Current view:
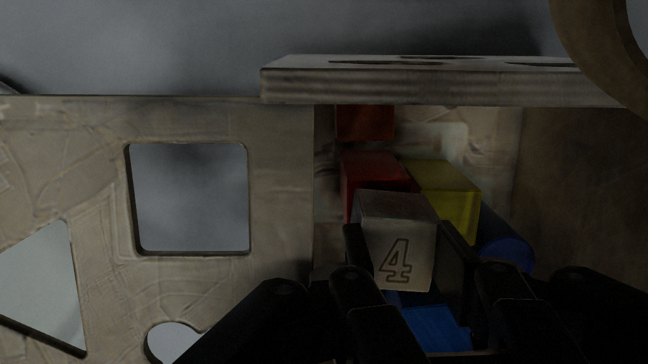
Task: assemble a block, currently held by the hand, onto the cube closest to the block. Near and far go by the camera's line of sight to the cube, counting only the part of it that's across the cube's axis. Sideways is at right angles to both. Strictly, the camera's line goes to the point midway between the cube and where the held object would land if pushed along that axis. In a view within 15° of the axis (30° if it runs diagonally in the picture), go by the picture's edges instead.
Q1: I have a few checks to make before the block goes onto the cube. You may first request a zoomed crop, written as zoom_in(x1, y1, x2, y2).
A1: zoom_in(300, 140, 430, 270)
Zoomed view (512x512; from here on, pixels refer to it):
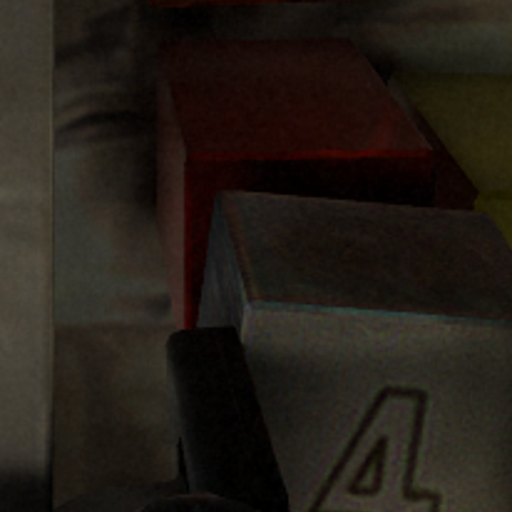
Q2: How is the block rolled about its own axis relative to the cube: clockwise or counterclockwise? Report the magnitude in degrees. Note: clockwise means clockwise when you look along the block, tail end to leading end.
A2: Clockwise, 7°
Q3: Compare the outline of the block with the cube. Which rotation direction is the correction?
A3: Counterclockwise
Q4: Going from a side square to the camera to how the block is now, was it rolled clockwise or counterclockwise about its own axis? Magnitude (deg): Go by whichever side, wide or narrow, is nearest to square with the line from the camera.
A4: Clockwise, 27°
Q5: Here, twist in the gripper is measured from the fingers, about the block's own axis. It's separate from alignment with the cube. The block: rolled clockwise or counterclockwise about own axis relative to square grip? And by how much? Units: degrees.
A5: Clockwise, 8°
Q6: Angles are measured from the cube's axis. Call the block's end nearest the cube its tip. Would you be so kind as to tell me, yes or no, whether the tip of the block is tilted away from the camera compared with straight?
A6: No
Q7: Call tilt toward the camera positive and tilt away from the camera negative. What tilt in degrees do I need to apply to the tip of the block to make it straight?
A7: -4°
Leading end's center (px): (332, 326)
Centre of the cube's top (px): (309, 271)
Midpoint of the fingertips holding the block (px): (373, 411)
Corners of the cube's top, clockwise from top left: (184, 154), (439, 149), (428, 384), (183, 390)
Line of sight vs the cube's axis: 22°
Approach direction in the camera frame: [-0.02, -0.29, 0.96]
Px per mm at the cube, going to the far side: 8.1
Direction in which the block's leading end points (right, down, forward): [-0.04, -0.36, 0.93]
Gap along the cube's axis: 17 mm
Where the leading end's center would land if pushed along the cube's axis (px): (311, 271)
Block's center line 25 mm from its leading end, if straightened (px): (372, 427)
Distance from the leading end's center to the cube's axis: 0 mm
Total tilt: 4°
